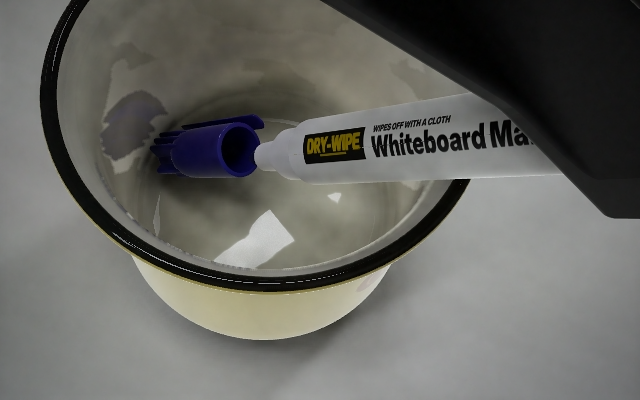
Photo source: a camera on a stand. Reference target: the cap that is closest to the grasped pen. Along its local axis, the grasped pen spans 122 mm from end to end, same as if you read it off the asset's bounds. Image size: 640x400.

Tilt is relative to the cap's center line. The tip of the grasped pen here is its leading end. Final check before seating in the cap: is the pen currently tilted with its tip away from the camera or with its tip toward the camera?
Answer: It is tilted with its tip 7° away from the camera.
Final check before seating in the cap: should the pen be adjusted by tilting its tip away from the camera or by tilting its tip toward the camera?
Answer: It should be adjusted by tilting its tip 7° toward the camera.
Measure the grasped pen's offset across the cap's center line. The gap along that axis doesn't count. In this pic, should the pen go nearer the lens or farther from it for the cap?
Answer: Farther
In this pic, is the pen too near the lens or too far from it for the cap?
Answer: Too near
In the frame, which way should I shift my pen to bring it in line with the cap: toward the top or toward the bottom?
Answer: top
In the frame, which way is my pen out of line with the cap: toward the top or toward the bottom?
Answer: bottom
